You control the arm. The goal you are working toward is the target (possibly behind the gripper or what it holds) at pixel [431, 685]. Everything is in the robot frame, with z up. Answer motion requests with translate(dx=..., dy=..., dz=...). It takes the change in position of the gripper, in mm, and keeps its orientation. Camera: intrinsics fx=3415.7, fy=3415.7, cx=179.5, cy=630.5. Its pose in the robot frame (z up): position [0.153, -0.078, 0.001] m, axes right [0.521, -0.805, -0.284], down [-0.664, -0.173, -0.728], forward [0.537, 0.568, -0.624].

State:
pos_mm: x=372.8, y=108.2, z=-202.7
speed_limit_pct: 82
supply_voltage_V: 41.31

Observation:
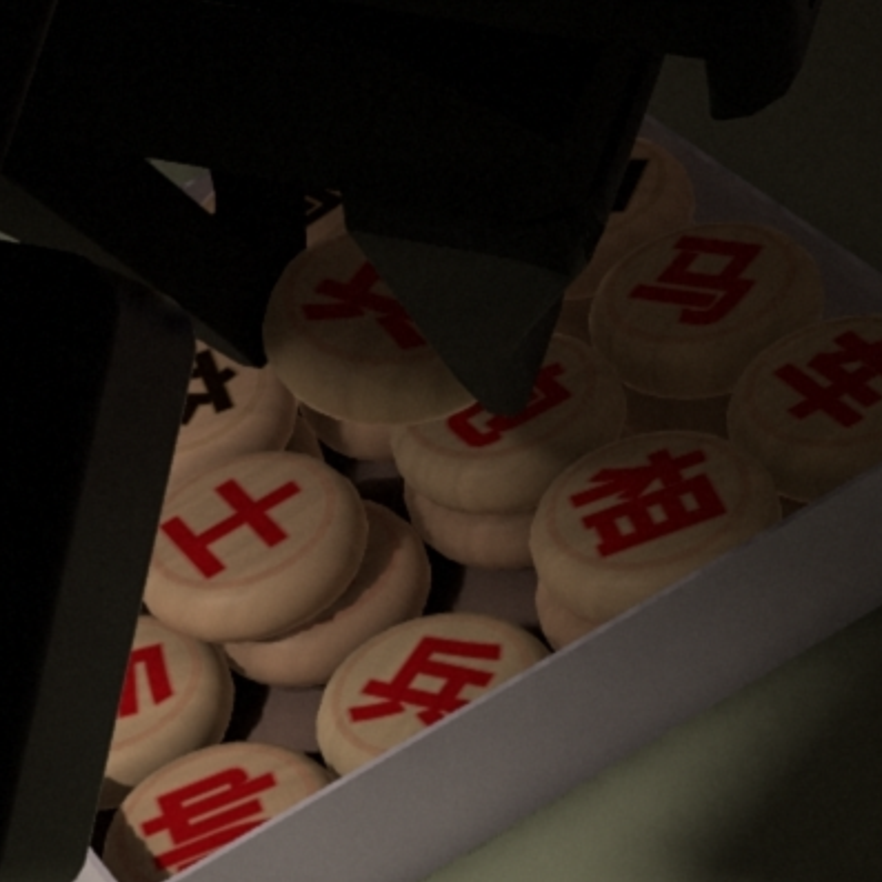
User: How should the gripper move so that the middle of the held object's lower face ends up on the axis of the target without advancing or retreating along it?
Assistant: translate(dx=-13.9, dy=-2.8, dz=0.0)
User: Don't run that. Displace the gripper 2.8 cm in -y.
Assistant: translate(dx=0.0, dy=-28.0, dz=0.0)
